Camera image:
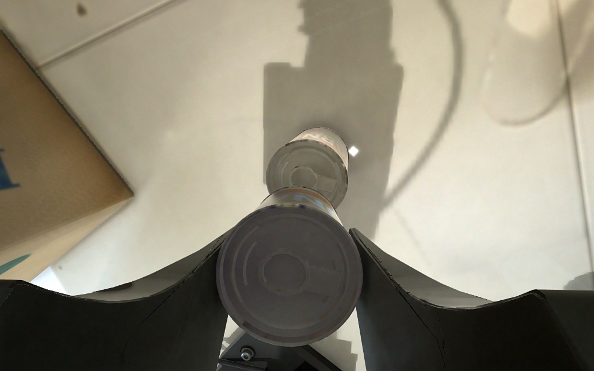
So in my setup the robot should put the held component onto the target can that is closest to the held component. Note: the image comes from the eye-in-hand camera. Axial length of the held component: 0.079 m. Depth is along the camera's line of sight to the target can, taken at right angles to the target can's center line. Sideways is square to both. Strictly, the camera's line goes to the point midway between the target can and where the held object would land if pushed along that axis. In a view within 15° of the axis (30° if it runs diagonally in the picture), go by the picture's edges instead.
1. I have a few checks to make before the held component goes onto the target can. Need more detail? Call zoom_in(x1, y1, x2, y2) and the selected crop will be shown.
zoom_in(130, 50, 430, 350)
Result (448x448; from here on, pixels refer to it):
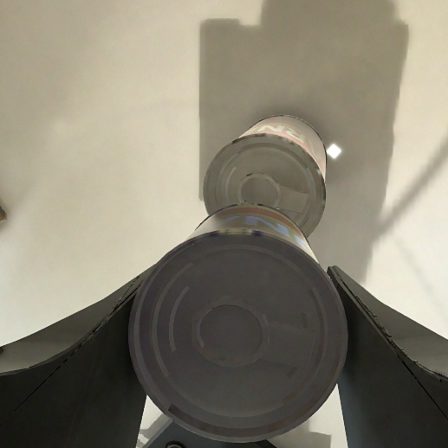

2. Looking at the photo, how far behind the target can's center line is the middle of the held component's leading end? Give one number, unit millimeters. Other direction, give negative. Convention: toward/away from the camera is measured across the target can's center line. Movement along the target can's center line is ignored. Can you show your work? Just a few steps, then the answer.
Leading end at (248, 266), target can at (263, 195)
Gap along the axis ≈ 16.0 mm
Pushed straight on, it lands at (254, 251)
Its miss has a component of 54.7 px away from the viewer
Scale that way ≈ 2.12 px/mm
Offset = 54.7 / 2.12 = 25.8 mm
So: 25.8

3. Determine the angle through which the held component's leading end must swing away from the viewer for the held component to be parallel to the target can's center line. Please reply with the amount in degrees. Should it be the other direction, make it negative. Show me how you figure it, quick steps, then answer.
Leading end at (248, 266)
50 mm back along its center line: (243, 302)
If it were straight, that would be at (222, 332)
The difference has a component of 34.0 px toward the viewer
At about 2.81 px/mm, that's 34.0 / 2.81 = 12.1 mm
Its rear end leans asin(12.1 / 50) = 14° that way, so its leading end points away from the viewer
So: -14

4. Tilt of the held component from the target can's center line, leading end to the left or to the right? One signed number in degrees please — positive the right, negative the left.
-2

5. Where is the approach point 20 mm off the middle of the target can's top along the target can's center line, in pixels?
(256, 209)

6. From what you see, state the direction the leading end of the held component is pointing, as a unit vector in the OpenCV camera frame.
[0.03, -0.08, 1.00]

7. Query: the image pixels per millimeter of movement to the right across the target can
2.3

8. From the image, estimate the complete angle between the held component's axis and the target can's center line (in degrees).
14
